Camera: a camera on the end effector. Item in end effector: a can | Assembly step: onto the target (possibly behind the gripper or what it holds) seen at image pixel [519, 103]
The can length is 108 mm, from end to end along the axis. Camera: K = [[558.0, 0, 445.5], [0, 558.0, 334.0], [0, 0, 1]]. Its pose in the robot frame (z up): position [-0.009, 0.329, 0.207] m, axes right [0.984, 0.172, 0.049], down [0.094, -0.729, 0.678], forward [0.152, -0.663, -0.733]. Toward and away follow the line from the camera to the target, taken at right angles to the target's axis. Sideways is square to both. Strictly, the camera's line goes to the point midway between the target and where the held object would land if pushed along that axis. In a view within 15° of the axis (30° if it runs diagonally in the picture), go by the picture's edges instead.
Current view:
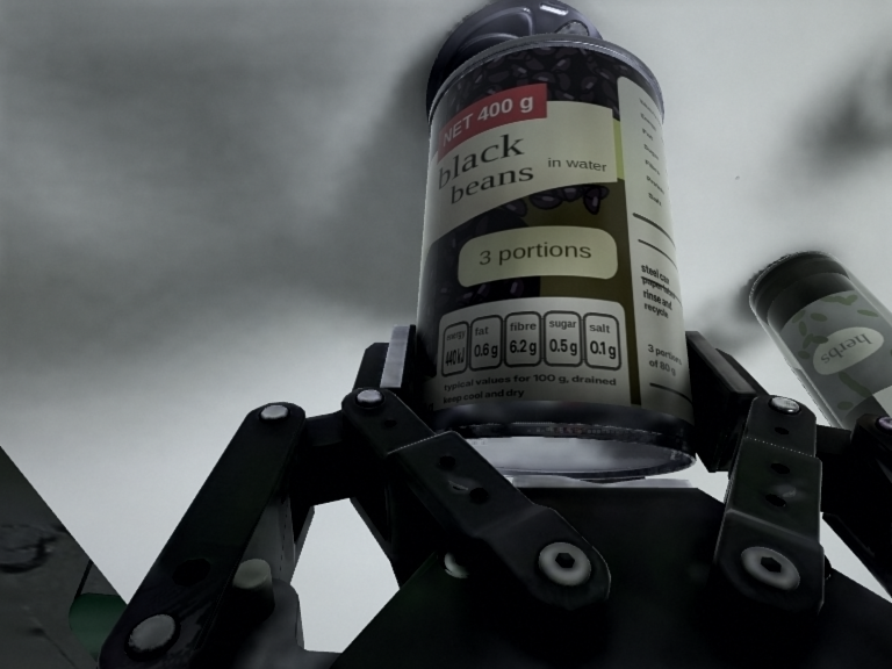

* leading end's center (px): (542, 129)
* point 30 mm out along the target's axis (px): (533, 139)
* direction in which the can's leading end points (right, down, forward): [0.05, -0.93, 0.35]
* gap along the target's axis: 24 mm
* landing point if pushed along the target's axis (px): (530, 102)
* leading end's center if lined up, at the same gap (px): (530, 130)
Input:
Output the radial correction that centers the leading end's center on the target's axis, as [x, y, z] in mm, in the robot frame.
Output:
[-3.8, -1.0, 0.0]
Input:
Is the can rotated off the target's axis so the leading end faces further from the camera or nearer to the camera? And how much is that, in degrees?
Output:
22 degrees nearer
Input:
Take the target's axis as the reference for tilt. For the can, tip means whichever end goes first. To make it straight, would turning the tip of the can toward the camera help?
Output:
No
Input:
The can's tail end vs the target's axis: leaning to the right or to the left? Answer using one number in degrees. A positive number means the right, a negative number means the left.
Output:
-17
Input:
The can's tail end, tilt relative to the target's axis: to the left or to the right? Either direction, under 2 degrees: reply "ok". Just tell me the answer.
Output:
left
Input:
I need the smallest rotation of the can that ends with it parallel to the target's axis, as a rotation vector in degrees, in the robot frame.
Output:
[-27, 1, 0]
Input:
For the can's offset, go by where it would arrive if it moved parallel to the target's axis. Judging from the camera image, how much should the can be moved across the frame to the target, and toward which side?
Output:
4 mm toward the left
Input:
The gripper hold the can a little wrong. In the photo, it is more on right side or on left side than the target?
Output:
Right side
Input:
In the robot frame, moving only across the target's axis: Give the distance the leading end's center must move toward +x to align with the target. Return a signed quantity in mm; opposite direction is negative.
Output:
-4
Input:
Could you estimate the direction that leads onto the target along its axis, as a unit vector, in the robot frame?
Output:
[0.00, 0.00, -1.00]
